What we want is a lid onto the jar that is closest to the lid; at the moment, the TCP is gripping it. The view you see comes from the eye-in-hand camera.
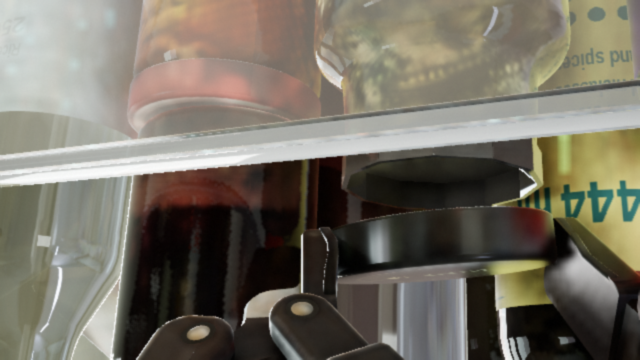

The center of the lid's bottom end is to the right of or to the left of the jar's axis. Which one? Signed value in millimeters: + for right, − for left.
-1
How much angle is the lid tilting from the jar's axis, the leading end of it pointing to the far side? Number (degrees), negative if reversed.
-4
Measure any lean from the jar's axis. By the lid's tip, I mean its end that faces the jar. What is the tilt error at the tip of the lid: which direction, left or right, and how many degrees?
Left, 6°
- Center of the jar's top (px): x=438, y=187
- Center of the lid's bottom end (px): x=433, y=227
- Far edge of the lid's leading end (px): x=433, y=241
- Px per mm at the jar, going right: 3.8
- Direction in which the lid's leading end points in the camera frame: [-0.07, -0.97, 0.23]
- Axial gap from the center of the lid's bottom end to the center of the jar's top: 11 mm
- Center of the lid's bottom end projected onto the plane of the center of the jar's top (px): x=434, y=187
